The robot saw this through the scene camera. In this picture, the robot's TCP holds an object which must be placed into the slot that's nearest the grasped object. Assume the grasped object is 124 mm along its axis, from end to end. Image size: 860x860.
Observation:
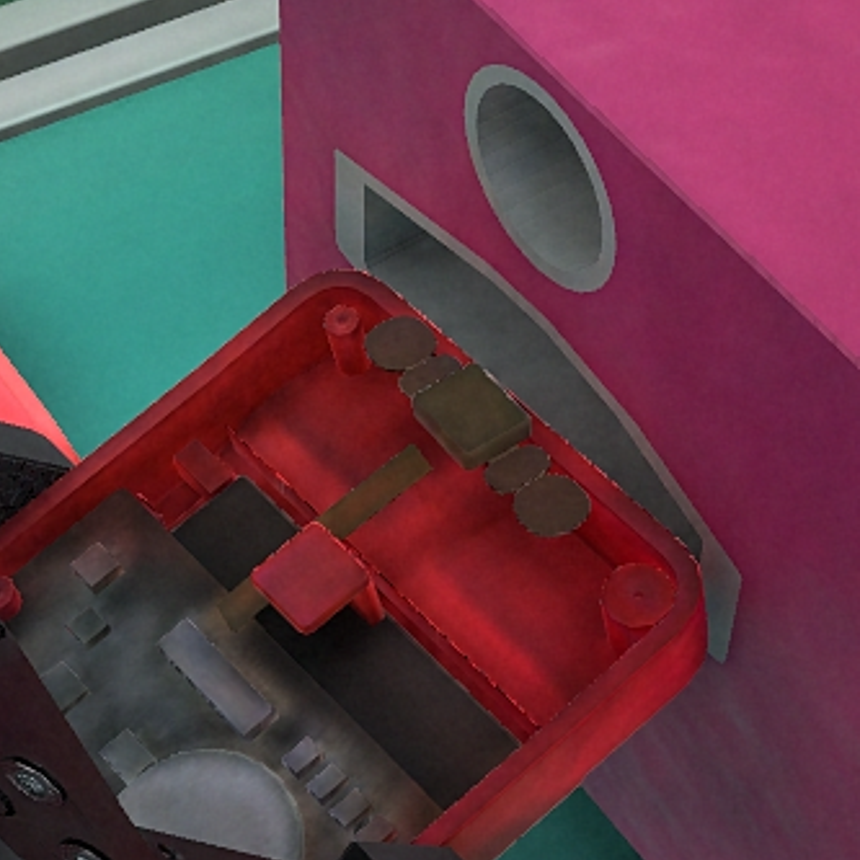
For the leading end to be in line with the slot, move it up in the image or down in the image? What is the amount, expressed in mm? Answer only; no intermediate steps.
Up, 5.5 mm

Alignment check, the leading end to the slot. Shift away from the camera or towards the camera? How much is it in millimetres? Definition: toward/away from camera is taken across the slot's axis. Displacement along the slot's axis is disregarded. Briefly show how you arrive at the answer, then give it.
Leading end at [532, 426], slot at [522, 375]
Gap along the axis ≈ 6.3 mm
Pushed straight in, it lands at [578, 401]
Its miss has a component of 36.1 px towards the camera
Scale that way ≈ 3.74 px/mm
Offset = 36.1 / 3.74 = 9.7 mm
Answer: Away, 9.7 mm

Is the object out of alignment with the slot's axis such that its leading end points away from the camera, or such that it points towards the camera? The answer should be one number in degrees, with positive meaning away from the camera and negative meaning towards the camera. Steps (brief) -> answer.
If it were straight, the object would be seen about 66° from end-on
It's seen about 74° from end-on
Its back end leans 74 - 66 = 8° away from the camera, so its leading end points towards the camera
Answer: -8

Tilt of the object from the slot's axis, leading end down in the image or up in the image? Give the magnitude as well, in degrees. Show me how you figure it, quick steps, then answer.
Leading end at [532, 426]
50 mm back along its center line: [183, 720]
If it were straight, that would be at [143, 639]
The difference has a component of 92.1 px down in the image
At about 9.61 px/mm, that's 92.1 / 9.61 = 9.6 mm
Its back end leans asin(9.6 / 50) = 11° that way, so its leading end points up in the image
Answer: Up, 11°

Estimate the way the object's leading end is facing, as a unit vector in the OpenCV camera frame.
[0.76, -0.62, 0.21]
